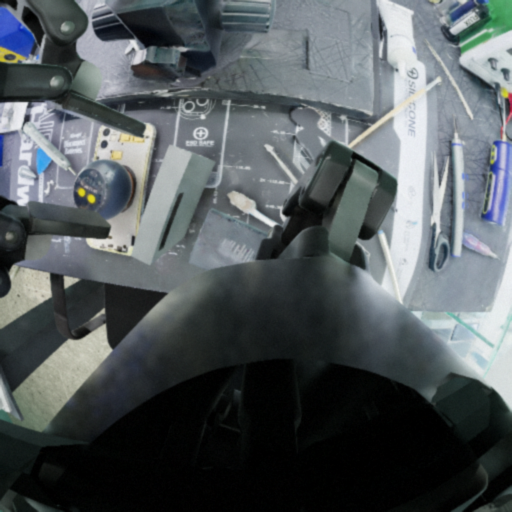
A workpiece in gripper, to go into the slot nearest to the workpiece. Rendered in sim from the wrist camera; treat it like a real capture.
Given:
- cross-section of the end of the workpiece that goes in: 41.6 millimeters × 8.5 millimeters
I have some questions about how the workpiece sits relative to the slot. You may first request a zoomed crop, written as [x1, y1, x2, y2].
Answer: [100, 150, 260, 310]
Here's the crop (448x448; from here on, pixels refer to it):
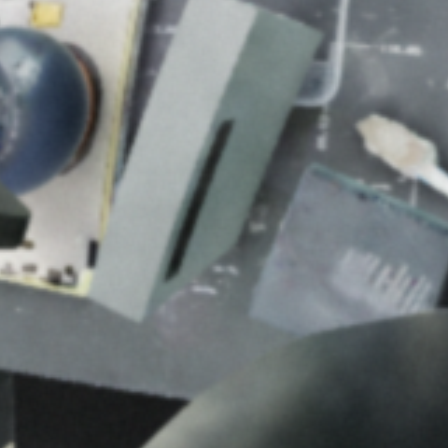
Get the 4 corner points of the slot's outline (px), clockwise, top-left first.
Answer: [218, 128], [232, 125], [179, 268], [164, 279]
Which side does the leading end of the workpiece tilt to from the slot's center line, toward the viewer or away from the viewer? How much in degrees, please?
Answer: 1° toward
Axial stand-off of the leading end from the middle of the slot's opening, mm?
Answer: 26.9 mm
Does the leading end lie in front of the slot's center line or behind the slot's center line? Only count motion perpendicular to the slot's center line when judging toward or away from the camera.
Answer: in front
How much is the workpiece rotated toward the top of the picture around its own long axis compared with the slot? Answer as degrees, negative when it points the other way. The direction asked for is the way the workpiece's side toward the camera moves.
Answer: -2
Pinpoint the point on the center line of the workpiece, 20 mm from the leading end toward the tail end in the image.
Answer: [349, 272]
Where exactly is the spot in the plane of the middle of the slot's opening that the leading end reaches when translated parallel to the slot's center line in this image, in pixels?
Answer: [179, 195]
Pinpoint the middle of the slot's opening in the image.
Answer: [197, 202]
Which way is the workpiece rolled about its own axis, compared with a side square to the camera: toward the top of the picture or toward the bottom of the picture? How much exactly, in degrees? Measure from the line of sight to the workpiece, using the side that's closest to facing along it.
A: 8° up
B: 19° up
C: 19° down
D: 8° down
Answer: C
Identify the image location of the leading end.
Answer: [275, 239]
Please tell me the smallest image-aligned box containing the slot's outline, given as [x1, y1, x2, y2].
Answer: [164, 125, 232, 279]
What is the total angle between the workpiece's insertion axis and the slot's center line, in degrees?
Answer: 1
